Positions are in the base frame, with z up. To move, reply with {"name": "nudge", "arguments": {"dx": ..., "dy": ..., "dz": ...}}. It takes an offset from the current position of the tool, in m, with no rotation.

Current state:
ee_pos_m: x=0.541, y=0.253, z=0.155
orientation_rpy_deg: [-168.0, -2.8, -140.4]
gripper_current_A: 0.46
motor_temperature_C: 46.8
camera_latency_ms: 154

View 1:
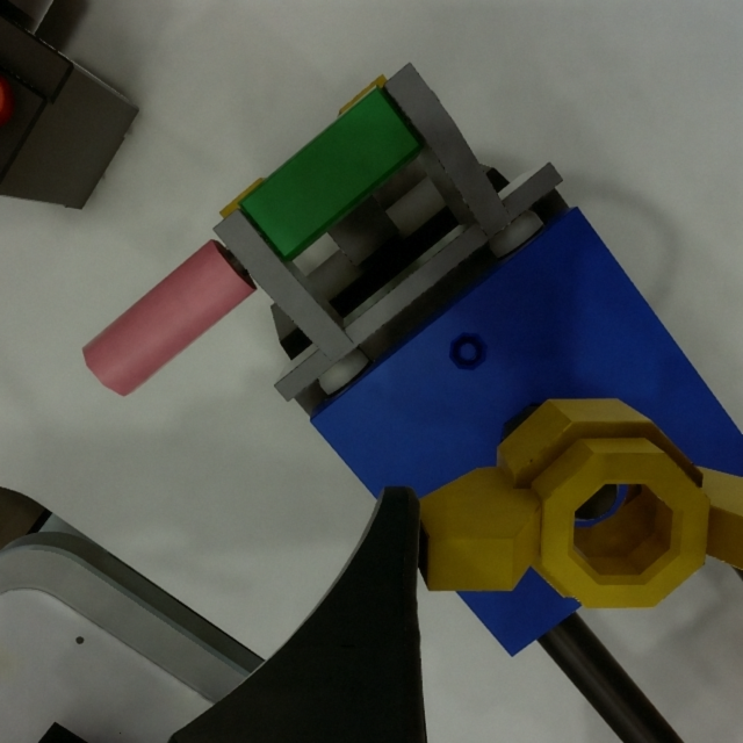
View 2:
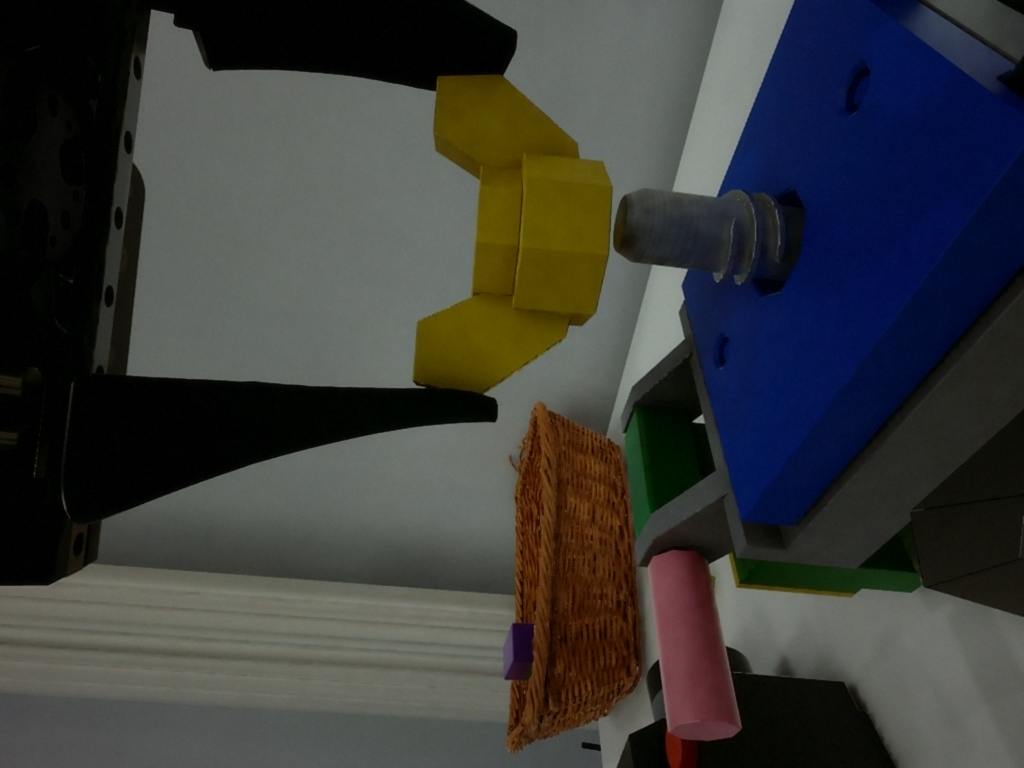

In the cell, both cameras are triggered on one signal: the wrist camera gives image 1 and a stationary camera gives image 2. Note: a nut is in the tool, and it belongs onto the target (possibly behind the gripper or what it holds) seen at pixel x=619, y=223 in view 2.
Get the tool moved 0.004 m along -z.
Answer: {"name": "nudge", "arguments": {"dx": 0.000, "dy": 0.000, "dz": -0.004}}
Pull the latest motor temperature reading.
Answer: 46.8 C
